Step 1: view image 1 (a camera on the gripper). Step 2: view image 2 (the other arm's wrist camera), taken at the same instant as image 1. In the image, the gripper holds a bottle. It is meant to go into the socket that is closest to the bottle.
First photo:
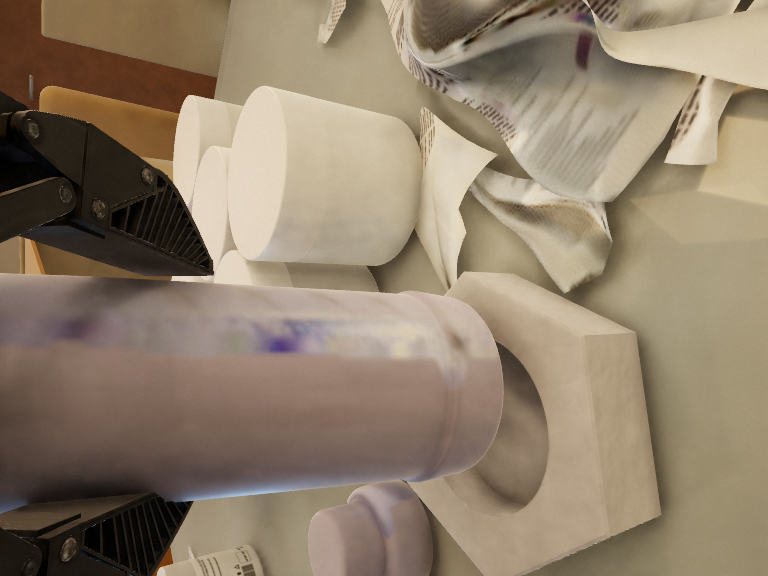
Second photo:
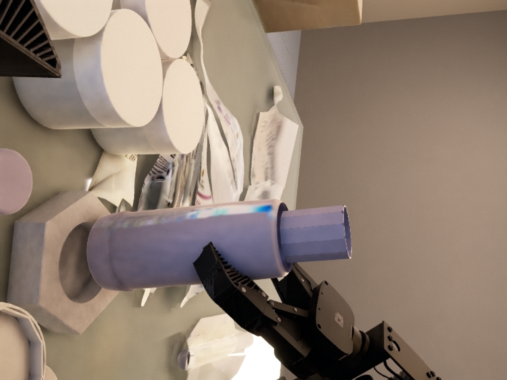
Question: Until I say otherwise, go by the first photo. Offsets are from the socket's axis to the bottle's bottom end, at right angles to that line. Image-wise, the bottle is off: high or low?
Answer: High
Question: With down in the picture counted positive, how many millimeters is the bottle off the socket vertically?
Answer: -18.4 mm
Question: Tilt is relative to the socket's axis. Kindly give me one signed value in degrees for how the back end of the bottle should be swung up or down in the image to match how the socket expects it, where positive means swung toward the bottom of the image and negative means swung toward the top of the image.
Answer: +5°
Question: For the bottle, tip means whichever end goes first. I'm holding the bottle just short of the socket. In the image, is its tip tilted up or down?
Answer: Down
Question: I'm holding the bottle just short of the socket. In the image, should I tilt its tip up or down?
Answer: Up
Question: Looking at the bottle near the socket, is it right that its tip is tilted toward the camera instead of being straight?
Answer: Yes
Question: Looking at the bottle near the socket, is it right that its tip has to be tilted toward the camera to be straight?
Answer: No
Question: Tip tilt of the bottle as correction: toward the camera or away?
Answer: As correction, the tip should be tilted 5° away from the camera.
